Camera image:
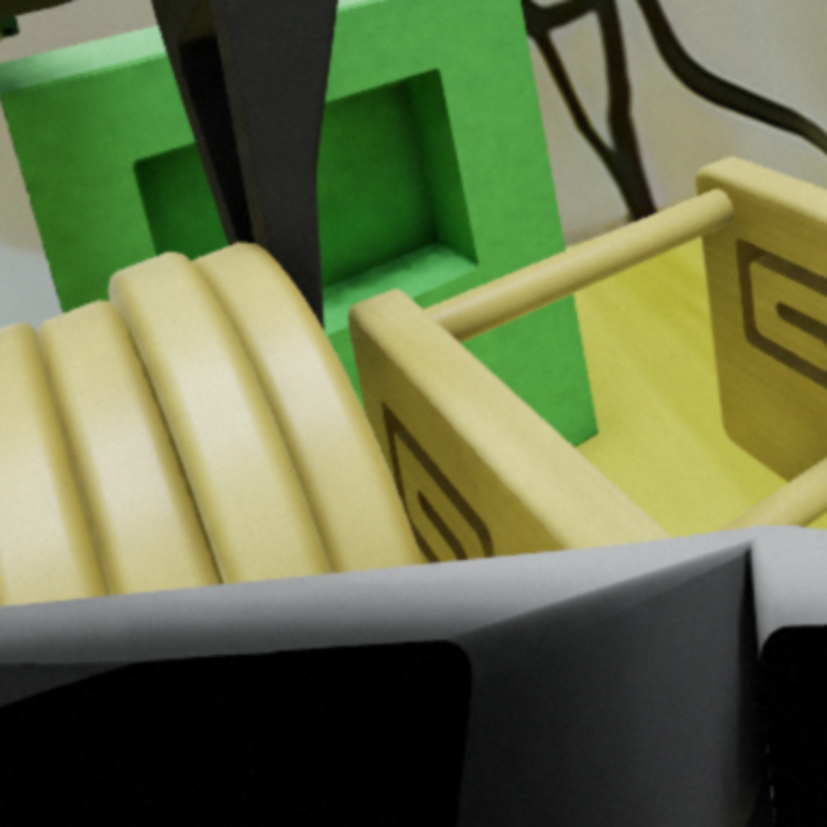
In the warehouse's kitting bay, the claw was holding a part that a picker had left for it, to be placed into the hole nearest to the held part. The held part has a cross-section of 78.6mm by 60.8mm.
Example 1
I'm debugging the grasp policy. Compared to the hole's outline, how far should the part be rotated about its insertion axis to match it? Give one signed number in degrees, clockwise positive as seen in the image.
-2°
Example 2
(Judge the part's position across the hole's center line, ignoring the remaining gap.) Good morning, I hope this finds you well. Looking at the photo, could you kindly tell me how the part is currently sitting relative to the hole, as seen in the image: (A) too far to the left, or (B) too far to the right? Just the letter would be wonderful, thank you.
B
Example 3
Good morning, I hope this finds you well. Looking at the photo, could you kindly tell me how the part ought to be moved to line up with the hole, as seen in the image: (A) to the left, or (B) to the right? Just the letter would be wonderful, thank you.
A
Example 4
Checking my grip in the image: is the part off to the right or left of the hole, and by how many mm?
Right, 13 mm
